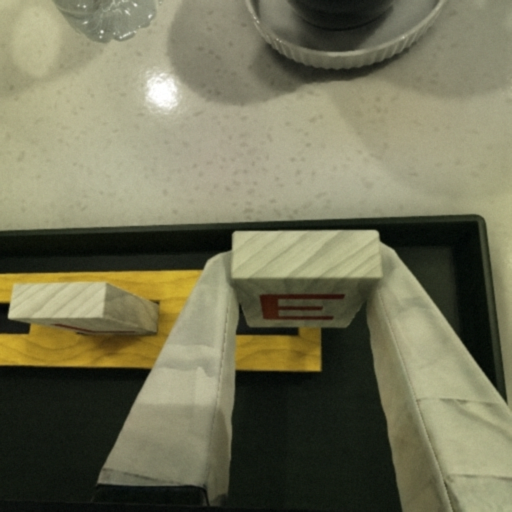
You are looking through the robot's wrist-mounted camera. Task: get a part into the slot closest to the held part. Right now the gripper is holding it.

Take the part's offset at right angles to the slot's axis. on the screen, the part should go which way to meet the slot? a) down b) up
b
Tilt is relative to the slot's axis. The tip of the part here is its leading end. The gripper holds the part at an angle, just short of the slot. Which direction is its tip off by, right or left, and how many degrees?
Left, 7 degrees
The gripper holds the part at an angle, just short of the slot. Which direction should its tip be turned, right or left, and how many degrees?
Right, 7 degrees
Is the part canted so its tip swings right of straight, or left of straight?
Left
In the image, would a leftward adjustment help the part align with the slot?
Yes
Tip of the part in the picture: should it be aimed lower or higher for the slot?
higher
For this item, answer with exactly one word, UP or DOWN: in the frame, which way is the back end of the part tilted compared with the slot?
UP
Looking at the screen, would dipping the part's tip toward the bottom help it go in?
No
